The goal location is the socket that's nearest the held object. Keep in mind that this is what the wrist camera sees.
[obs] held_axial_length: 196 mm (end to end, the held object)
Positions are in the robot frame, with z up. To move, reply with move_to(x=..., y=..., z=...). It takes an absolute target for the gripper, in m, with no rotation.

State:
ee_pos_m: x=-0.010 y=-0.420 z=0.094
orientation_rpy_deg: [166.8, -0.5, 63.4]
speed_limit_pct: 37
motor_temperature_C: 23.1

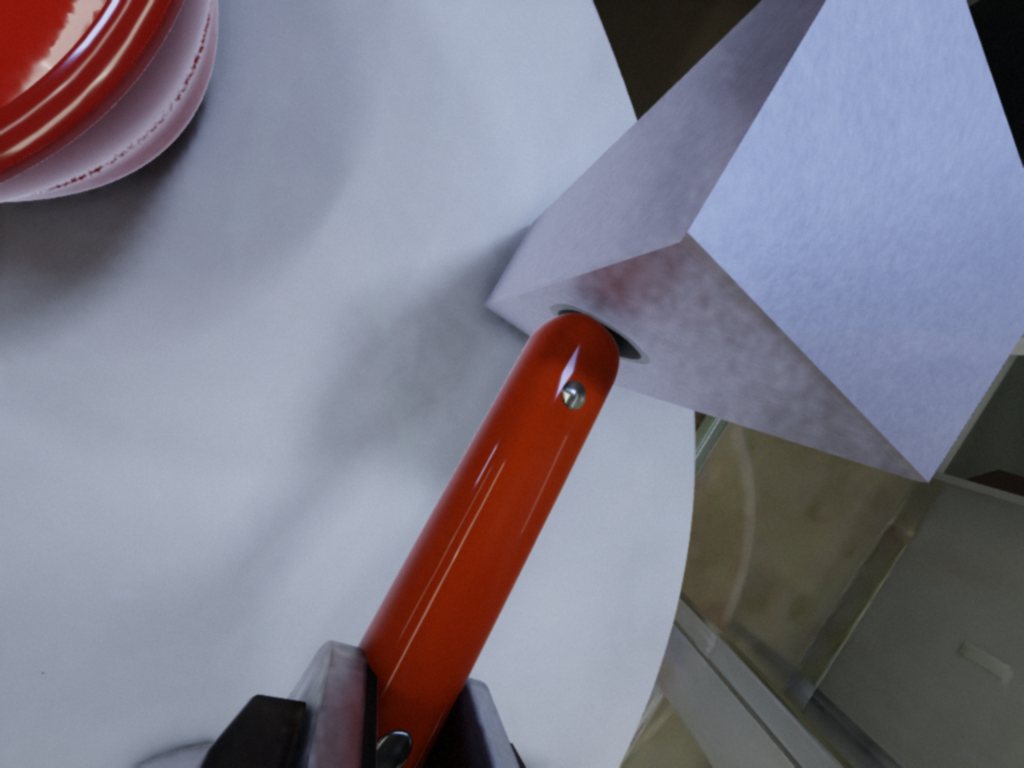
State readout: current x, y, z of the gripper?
x=-0.010 y=-0.420 z=0.094
